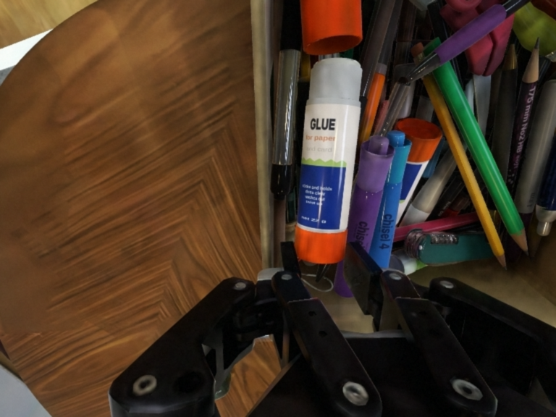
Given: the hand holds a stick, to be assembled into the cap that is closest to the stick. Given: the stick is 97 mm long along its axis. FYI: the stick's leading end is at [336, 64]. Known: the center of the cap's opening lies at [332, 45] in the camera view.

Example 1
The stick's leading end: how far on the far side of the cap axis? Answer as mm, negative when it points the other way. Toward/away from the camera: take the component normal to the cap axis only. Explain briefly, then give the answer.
Leading end at [336, 64], cap at [332, 45]
Gap along the axis ≈ 8.5 mm
Pushed straight in, it lands at [335, 45]
Its miss has a component of 0.1 px toward the camera
Scale that way ≈ 0.68 px/mm
Offset = 0.1 / 0.68 = 0.1 mm
Answer: -0.1
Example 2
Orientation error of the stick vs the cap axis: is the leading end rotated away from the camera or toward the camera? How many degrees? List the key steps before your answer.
If it were straight, the stick would be seen about 76° from end-on
It's seen about 74° from end-on
Its tail end leans 76 - 74 = 2° toward the camera, so its leading end points away from the camera
Answer: away, 2°
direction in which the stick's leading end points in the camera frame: [0.05, -0.98, -0.17]
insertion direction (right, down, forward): [-0.11, -0.98, -0.19]
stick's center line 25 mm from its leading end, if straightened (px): [340, 118]
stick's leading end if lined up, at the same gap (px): [333, 64]
